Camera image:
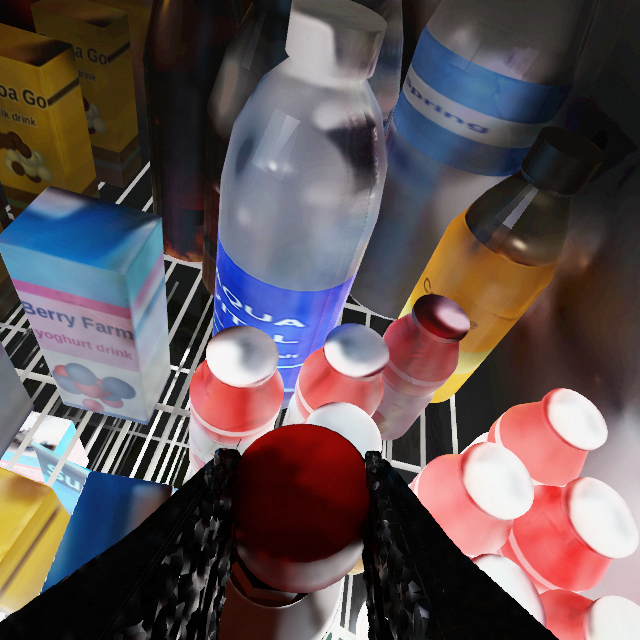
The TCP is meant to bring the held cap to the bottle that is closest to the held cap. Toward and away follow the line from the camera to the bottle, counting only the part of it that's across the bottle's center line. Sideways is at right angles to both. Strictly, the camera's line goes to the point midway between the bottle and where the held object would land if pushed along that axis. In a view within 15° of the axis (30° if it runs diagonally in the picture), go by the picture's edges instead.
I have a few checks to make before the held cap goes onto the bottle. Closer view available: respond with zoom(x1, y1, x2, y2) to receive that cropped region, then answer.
zoom(230, 400, 470, 640)
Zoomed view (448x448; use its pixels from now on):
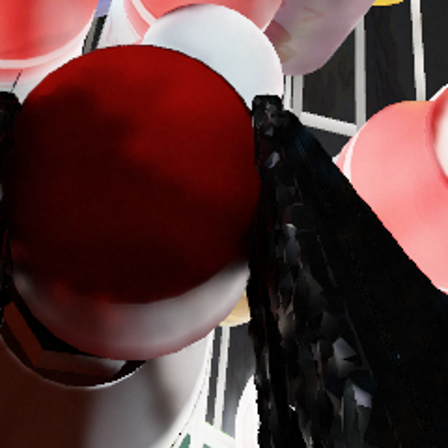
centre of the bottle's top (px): [98, 245]
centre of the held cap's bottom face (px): [133, 215]
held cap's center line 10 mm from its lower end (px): [133, 179]
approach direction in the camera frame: [-0.22, 0.64, 0.74]
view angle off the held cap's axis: 21 degrees
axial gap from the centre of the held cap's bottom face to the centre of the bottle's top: 5.2 mm
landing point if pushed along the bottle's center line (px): [125, 228]
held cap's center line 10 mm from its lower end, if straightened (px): [150, 187]
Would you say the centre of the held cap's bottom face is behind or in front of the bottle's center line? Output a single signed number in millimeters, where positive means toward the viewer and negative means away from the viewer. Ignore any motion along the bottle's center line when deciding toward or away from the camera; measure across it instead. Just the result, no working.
-3.6
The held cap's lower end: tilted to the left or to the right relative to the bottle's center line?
right
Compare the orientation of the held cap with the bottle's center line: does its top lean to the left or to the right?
left
